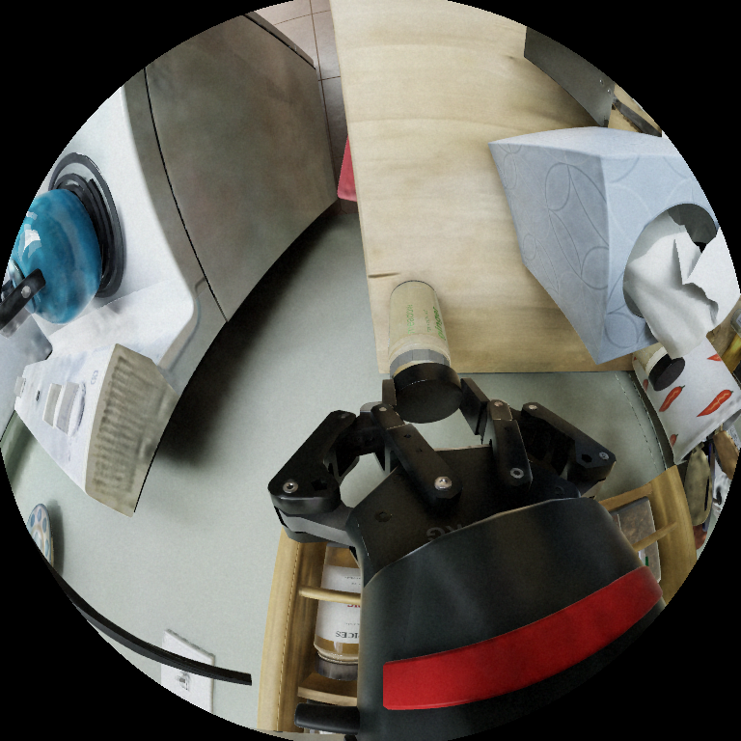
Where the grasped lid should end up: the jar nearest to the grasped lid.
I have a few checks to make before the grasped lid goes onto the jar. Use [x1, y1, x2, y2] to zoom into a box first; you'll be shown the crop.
[350, 300, 490, 440]
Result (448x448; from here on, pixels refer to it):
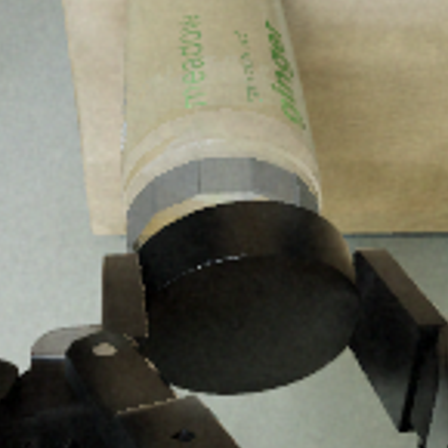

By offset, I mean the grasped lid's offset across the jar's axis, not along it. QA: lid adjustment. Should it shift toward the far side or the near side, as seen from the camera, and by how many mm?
Near side, 3.2 mm

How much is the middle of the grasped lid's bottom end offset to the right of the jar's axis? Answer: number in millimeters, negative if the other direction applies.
2.6

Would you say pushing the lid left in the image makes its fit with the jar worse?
No

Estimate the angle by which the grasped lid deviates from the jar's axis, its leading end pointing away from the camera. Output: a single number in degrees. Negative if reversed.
1
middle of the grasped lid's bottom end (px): (239, 280)
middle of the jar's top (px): (225, 256)
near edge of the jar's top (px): (219, 186)
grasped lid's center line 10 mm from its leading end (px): (245, 317)
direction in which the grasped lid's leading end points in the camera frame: [0.01, -0.72, 0.69]
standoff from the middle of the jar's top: 4.2 mm
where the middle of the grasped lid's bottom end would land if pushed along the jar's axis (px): (238, 265)
